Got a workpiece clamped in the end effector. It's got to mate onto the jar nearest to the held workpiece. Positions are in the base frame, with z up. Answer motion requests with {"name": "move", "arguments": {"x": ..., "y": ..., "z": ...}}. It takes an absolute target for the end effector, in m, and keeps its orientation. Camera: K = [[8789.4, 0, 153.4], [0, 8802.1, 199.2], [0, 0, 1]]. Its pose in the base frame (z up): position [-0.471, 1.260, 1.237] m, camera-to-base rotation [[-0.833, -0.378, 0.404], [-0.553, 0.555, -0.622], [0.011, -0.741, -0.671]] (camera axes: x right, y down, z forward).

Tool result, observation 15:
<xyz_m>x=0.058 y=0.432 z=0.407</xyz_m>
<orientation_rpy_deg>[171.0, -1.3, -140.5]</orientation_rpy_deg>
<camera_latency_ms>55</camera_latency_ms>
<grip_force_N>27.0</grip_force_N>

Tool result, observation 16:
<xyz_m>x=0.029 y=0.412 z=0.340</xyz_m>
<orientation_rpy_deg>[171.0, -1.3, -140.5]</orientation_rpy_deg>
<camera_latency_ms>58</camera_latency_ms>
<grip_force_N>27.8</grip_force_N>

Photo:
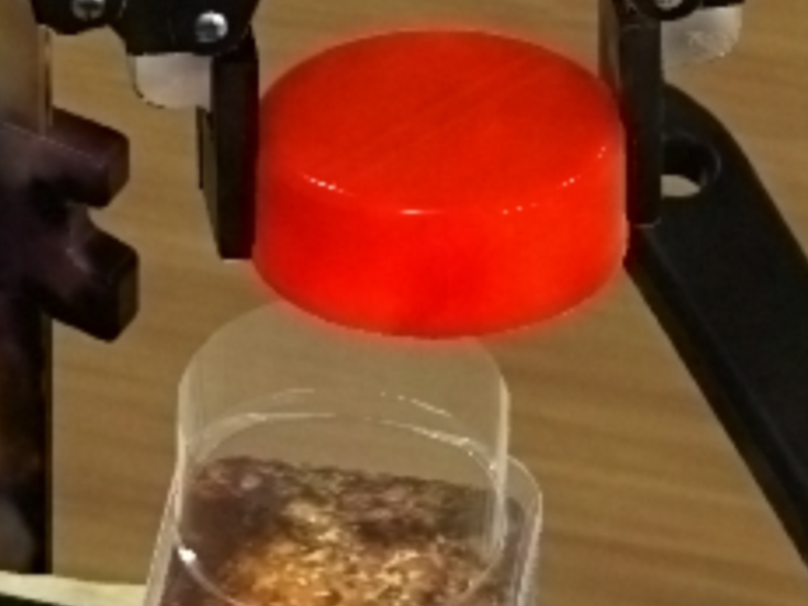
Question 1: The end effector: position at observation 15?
x=0.058 y=0.432 z=0.407
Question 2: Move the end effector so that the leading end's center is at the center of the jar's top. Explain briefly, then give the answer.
Now at x=0.029 y=0.412 z=0.340
Move by x=0.007 y=0.013 z=-0.028
x: 0.029 + 0.007 = 0.036
y: 0.412 + 0.013 = 0.425
z: 0.340 - 0.028 = 0.312
Answer: {"name": "move", "arguments": {"x": 0.036, "y": 0.425, "z": 0.312}}
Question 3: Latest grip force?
27.8 N
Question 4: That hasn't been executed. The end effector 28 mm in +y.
{"name": "move", "arguments": {"x": 0.029, "y": 0.440, "z": 0.340}}
